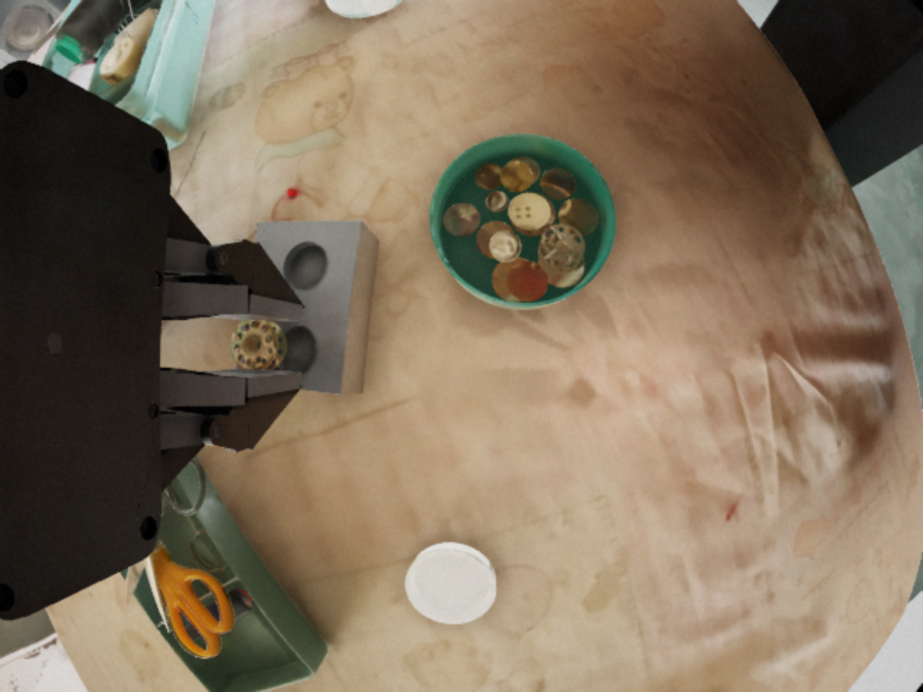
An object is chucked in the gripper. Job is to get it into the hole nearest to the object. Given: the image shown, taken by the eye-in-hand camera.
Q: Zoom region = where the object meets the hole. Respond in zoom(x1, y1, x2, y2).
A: zoom(220, 270, 370, 420)
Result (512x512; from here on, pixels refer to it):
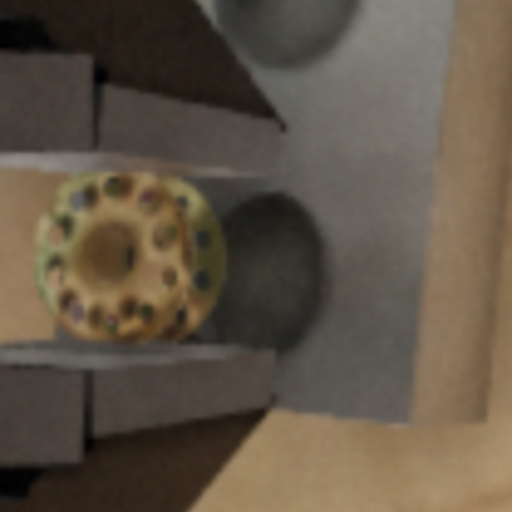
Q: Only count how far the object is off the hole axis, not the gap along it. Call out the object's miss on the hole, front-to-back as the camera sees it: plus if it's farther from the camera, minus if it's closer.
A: +5.3 mm
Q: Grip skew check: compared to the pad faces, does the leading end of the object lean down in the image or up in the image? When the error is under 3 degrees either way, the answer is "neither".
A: neither
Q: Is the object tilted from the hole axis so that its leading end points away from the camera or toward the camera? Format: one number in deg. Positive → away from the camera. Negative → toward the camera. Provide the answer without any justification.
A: 9
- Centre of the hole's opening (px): (250, 274)
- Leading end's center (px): (148, 260)
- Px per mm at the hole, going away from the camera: 6.8
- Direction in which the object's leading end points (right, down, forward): [-0.06, 0.00, 1.00]
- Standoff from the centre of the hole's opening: 17.2 mm
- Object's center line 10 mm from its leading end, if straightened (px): (105, 253)
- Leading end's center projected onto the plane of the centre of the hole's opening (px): (215, 270)
